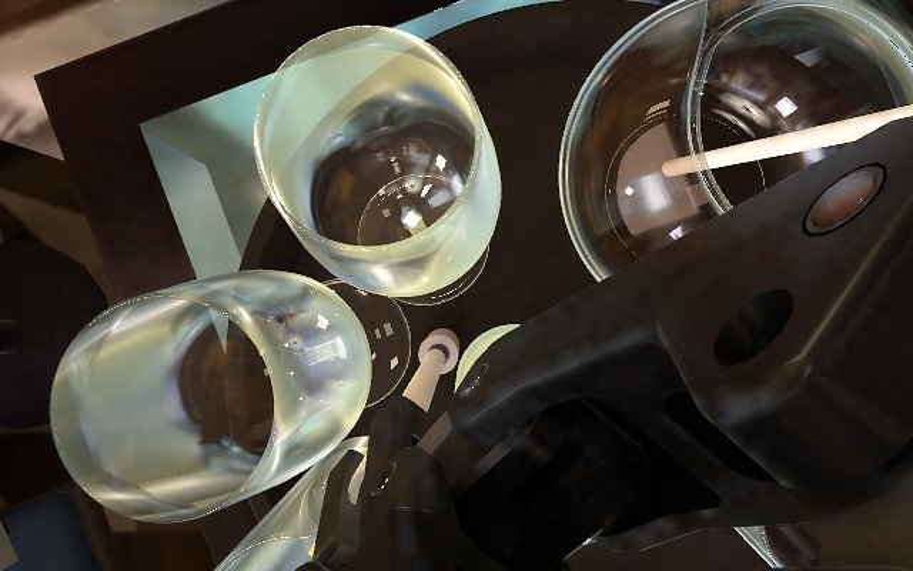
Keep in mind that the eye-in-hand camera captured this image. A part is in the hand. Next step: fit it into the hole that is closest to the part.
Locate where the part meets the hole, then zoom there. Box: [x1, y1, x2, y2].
[340, 300, 490, 450]
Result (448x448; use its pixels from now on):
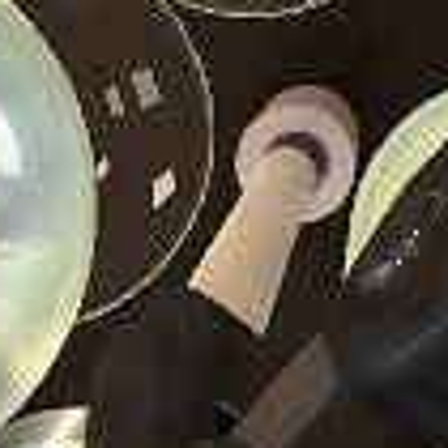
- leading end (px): [287, 174]
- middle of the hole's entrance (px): [296, 164]
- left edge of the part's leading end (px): [259, 174]
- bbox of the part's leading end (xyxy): [259, 146, 315, 202]
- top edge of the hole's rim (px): [296, 129]
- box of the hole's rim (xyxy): [262, 130, 329, 197]
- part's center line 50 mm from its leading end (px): [267, 217]
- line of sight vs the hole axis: 5 degrees
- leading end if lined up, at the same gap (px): [295, 166]
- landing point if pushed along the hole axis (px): [288, 172]
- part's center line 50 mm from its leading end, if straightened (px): [271, 211]

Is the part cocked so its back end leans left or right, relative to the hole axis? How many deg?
left, 1 degree

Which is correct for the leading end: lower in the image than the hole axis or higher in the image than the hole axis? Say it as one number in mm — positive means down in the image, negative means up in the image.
1
